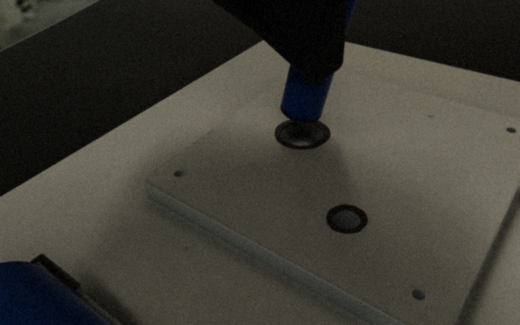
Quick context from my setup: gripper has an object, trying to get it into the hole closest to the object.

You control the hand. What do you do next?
Swing the object's rear end 13.0° to the left, pivoting on its leading end. Then slide it straight in.
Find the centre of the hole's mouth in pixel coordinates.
(301,133)
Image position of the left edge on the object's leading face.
(280,108)
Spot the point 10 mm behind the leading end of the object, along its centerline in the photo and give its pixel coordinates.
(306,89)
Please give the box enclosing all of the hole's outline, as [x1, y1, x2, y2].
[280, 121, 323, 145]
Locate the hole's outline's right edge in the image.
(323,132)
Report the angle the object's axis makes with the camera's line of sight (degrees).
57.6°
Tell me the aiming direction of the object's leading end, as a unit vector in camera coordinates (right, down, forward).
[-0.17, 0.75, 0.64]
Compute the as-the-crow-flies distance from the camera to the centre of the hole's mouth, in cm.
18.1 cm
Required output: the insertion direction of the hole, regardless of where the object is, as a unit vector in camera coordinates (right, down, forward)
[0.06, 0.78, 0.62]
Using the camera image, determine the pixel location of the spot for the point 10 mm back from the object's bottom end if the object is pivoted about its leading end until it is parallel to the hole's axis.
(300,88)
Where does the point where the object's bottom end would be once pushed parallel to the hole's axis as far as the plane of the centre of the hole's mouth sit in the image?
(300,132)
